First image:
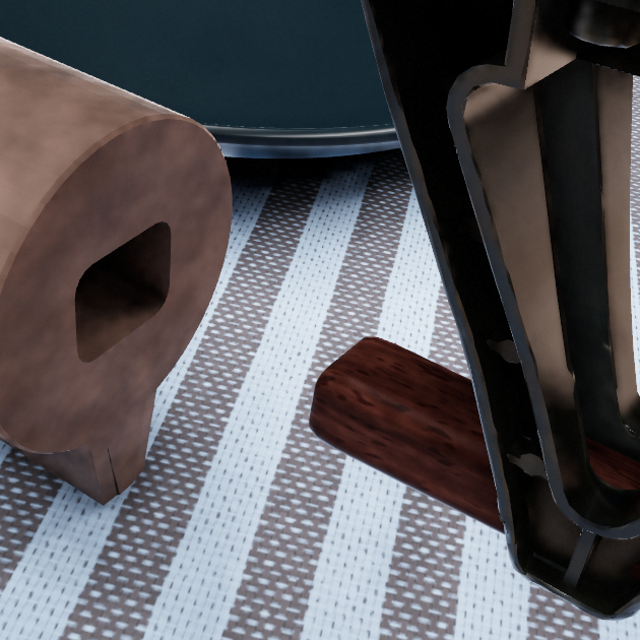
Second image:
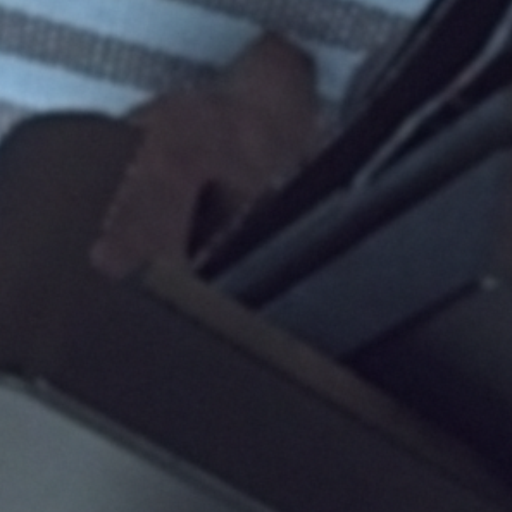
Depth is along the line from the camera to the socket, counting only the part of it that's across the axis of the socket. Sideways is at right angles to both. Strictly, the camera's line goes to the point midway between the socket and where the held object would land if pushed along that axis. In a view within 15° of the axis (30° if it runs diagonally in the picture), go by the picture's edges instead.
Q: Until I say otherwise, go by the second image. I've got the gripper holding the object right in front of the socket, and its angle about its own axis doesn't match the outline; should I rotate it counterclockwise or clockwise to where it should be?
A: Rotate it 7° counterclockwise.
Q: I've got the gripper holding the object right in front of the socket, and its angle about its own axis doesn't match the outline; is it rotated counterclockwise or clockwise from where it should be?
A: It's rotated 7° clockwise from where it should be.
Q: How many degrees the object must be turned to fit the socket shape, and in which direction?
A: 7° counterclockwise
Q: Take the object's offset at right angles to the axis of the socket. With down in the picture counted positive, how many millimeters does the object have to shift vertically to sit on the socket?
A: 2.2 mm
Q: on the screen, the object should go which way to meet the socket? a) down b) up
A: a
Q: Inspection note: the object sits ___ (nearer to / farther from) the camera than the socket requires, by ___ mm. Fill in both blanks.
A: Nearer to, 2.1 mm
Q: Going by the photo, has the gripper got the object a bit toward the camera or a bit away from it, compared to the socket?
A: A bit toward the camera, 2.1 mm.
